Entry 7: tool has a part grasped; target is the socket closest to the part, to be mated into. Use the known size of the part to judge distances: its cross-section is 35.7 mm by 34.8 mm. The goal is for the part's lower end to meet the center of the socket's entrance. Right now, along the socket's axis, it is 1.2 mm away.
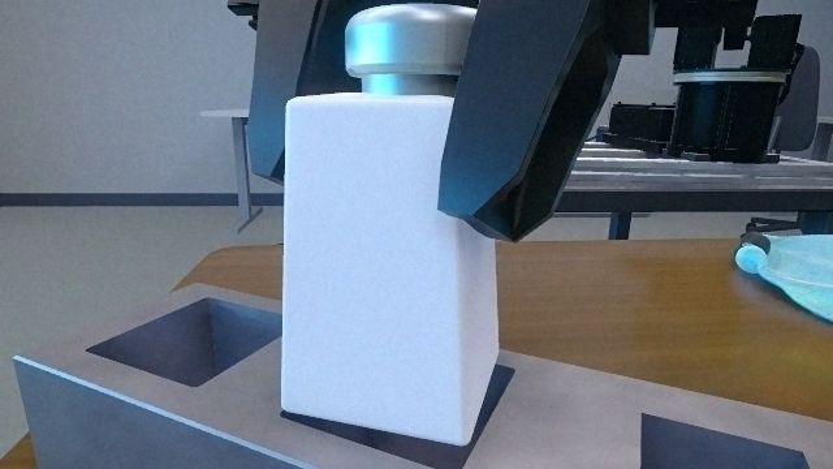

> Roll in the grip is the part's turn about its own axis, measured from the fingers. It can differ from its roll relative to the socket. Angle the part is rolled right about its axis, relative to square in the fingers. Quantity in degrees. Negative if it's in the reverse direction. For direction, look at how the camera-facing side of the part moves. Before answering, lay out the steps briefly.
Across its leading end, its midline runs from (322, 366) to (488, 394)
Square in the fingers, that would run from (333, 357) to (482, 405)
So it's rolled about 14° right
Final answer: +14

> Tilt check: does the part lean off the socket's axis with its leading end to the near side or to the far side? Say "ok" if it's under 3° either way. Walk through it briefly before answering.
If it were straight, the part would be seen about 58° from end-on
It's seen about 59° from end-on
Its upper end leans 59 - 58 = 1° to the far side, so its leading end points to the near side
Final answer: ok

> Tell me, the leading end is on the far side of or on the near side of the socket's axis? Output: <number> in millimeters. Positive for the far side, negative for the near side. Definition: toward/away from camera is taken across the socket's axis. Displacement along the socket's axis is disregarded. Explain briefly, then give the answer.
Leading end at (401, 379), socket at (406, 390)
Gap along the axis ≈ 1.2 mm
Pushed straight in, it lands at (401, 384)
Its miss has a component of 5.4 px to the far side
Scale that way ≈ 2.8 px/mm
Offset = 5.4 / 2.8 = 1.9 mm
Final answer: +1.9

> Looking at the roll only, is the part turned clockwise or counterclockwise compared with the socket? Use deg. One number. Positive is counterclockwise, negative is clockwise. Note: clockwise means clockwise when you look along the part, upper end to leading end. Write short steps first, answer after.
Across its leading end, its midline runs from (322, 366) to (488, 394)
Matched to the socket, that would run from (328, 360) to (485, 401)
So it's rolled about 8° counterclockwise
Final answer: +8
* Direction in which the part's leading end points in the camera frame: [-0.01, 0.97, 0.25]
